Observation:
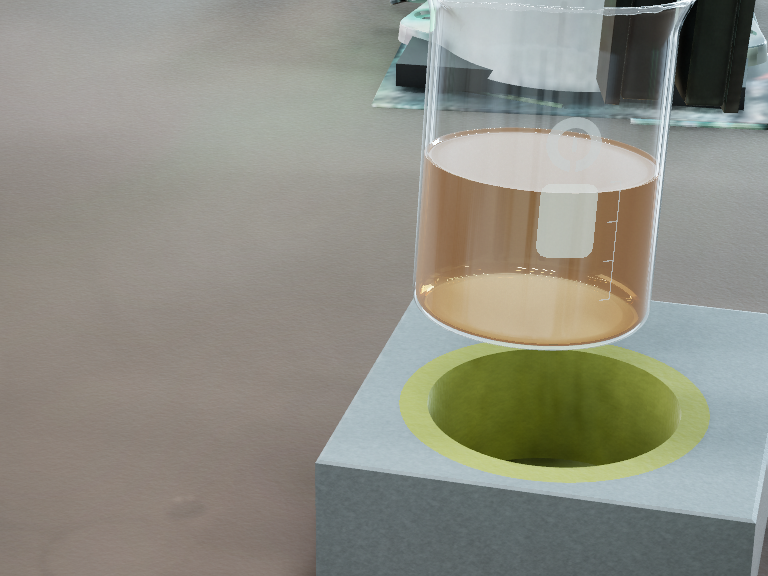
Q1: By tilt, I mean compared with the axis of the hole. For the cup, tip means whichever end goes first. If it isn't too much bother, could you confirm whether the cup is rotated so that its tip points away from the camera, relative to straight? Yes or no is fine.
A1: No

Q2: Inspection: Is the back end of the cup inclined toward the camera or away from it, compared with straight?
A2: The back end is inclined 5° away from the camera.

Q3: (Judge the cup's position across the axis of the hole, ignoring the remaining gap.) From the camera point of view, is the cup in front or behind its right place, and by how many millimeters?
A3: Behind, 2 mm

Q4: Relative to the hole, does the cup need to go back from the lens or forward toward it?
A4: Forward toward the lens, 2 mm.

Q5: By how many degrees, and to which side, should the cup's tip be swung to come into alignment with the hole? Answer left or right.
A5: 2 degrees, right

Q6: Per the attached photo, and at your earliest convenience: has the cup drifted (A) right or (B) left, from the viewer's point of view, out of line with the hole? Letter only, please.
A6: B

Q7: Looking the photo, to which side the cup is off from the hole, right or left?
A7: Left
